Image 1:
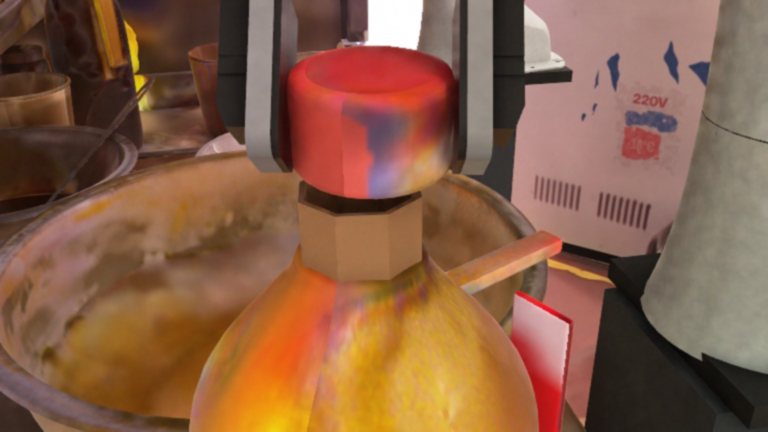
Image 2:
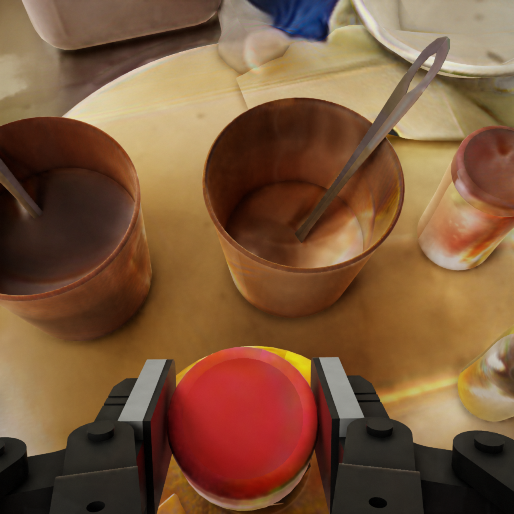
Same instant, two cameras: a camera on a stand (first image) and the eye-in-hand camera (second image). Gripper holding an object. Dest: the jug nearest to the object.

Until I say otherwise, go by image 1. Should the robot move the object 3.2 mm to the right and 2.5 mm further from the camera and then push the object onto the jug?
No. That move goes the wrong way. Swing the object's top 5.6° further from the camera, pivoting on its bottom. Shift the object 3.2 mm to the left and 2.5 mm further from the camera. Then slide it straight on.
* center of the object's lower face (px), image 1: (372, 161)
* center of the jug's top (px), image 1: (358, 188)
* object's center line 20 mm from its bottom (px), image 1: (370, 77)
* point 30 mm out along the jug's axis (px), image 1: (355, 61)
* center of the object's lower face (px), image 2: (244, 437)
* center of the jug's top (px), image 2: (256, 449)
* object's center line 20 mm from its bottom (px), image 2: (243, 417)
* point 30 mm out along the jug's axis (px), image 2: (258, 434)
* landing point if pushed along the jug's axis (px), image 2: (244, 441)
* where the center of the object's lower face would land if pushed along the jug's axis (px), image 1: (372, 192)
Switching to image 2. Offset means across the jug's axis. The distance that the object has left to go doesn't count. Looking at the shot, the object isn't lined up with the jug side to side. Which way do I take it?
Right
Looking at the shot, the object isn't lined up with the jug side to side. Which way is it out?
Left
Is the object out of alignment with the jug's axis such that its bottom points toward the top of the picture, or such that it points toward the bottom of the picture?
down
